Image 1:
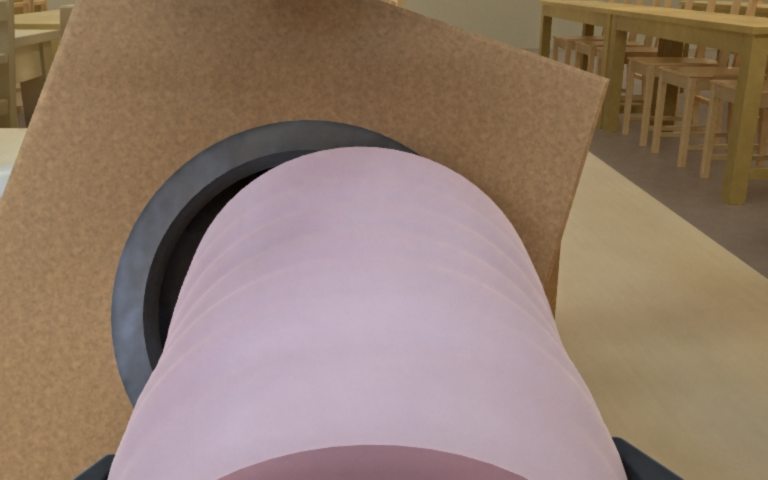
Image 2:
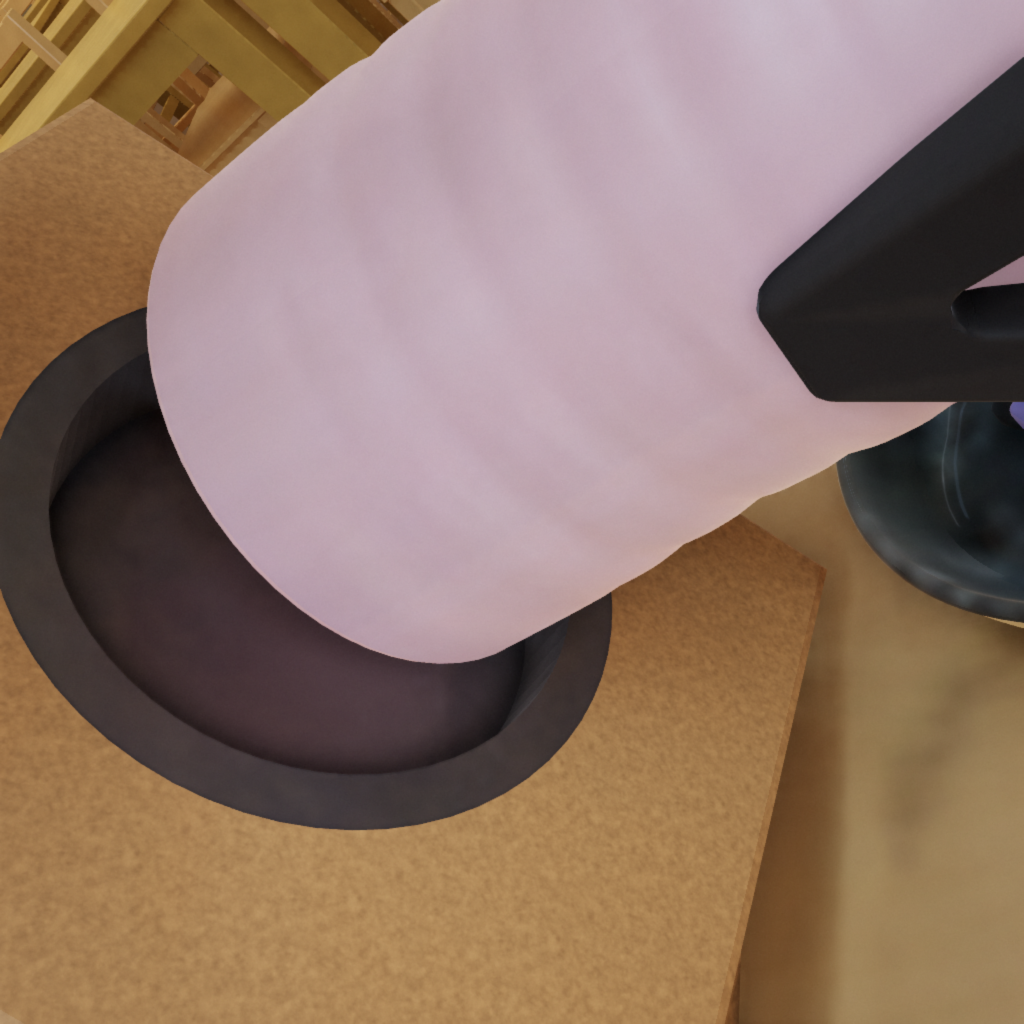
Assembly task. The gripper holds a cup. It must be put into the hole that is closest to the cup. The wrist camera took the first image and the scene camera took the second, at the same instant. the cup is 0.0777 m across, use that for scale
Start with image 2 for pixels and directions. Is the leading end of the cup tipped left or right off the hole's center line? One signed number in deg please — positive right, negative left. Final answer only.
-22

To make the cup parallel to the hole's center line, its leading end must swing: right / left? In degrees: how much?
22° right

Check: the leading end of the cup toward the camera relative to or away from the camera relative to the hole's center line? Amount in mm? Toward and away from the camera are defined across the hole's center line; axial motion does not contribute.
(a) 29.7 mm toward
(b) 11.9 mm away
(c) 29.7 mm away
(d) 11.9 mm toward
b

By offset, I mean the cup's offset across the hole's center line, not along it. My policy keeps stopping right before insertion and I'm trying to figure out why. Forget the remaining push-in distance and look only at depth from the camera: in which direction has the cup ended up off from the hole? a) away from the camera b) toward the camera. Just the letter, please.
a
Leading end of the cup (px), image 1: (362, 318)
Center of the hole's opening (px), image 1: (310, 311)
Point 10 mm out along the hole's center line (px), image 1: (309, 312)
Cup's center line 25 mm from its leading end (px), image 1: (360, 369)
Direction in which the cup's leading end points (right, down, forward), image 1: [-0.01, -0.30, 0.95]
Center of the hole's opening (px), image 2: (333, 523)
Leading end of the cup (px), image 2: (386, 408)
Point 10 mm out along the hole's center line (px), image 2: (354, 484)
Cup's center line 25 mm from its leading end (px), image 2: (508, 328)
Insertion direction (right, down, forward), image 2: [-0.41, 0.57, 0.72]
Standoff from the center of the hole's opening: 14.6 mm
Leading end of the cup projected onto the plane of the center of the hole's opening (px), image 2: (355, 467)
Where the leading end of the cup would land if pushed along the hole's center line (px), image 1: (359, 317)

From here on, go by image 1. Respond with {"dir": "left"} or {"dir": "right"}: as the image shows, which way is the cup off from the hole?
{"dir": "right"}

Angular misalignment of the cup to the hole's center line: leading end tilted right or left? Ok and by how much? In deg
3° right

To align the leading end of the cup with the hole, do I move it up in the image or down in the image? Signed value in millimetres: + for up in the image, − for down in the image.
1.4

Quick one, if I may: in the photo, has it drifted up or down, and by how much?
Down, 1.4 mm
